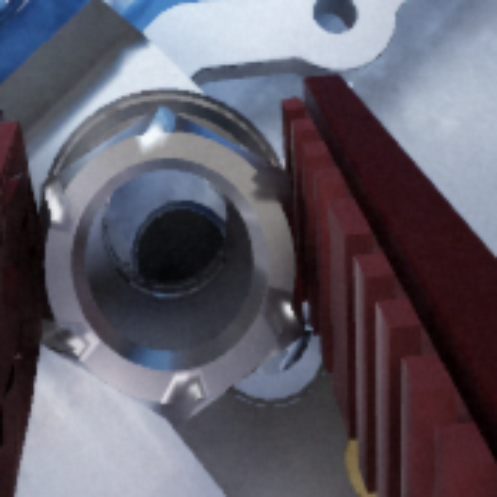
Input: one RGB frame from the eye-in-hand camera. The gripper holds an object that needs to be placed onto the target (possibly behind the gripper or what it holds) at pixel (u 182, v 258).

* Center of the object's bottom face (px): (166, 216)
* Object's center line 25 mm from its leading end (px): (169, 260)
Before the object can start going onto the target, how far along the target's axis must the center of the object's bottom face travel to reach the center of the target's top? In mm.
Unclear when looking along the axis: roughly 5 to 16 mm. A look from the side would settle it.
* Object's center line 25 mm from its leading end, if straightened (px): (140, 209)
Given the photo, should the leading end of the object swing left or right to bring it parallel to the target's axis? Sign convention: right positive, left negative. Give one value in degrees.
+6
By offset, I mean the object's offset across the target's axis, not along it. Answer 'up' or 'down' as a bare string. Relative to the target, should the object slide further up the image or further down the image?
down
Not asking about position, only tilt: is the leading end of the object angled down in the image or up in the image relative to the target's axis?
Up
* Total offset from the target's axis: 5.2 mm
